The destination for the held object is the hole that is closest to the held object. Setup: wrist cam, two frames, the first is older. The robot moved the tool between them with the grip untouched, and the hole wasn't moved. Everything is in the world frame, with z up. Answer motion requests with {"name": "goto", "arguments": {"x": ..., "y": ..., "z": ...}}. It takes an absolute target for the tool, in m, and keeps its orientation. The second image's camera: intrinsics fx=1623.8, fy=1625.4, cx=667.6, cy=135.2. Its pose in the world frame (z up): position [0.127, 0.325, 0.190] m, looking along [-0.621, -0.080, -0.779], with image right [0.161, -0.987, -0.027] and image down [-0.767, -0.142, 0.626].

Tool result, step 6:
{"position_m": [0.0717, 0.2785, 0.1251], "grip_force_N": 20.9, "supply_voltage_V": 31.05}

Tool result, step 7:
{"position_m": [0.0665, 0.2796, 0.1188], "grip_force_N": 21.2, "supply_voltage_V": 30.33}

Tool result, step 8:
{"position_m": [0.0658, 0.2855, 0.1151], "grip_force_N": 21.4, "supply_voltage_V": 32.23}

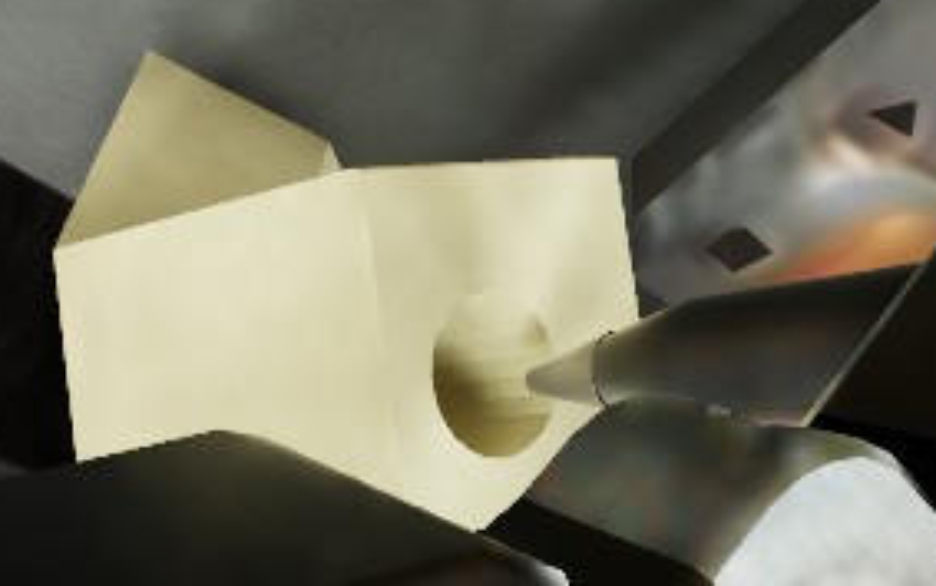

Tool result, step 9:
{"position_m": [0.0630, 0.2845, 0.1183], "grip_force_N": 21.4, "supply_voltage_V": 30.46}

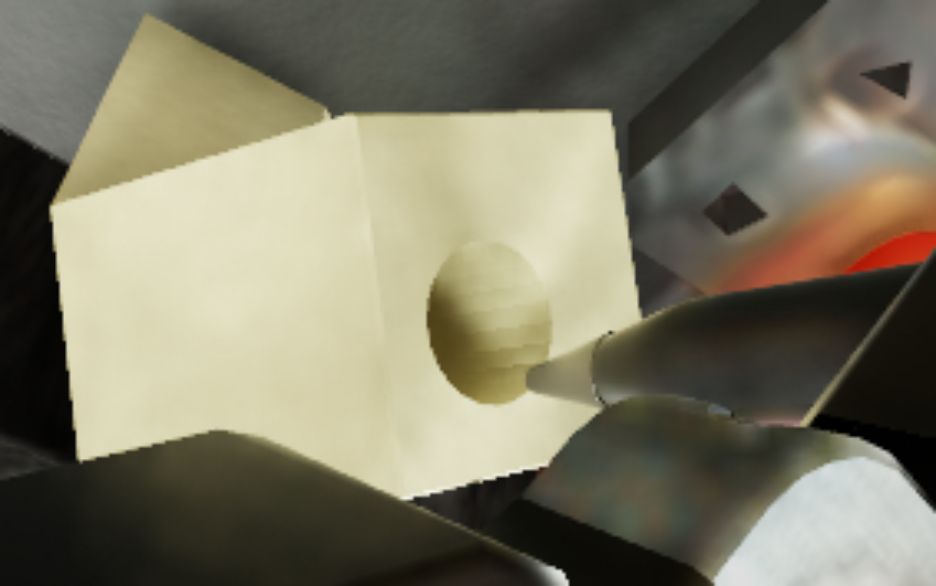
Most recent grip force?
21.4 N
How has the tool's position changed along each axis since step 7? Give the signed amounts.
[-0.0035, 0.0049, -0.0005]
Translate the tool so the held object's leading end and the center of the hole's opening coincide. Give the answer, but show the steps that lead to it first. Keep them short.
Now at [0.0630, 0.2845, 0.1183]
Move by [0.0027, 0.0042, -0.0034]
x: 0.0630 + 0.0027 = 0.0657
y: 0.2845 + 0.0042 = 0.2887
z: 0.1183 - 0.0034 = 0.1149
Answer: {"name": "goto", "arguments": {"x": 0.0657, "y": 0.2887, "z": 0.1149}}
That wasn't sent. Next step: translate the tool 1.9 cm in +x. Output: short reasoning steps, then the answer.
Now at [0.0630, 0.2845, 0.1183]
Move by [0.0190, 0.0000, 0.0000]
x: 0.0630 + 0.0190 = 0.0820
y: 0.2845 + 0.0000 = 0.2845
z: 0.1183 + 0.0000 = 0.1183
Answer: {"name": "goto", "arguments": {"x": 0.0820, "y": 0.2845, "z": 0.1183}}
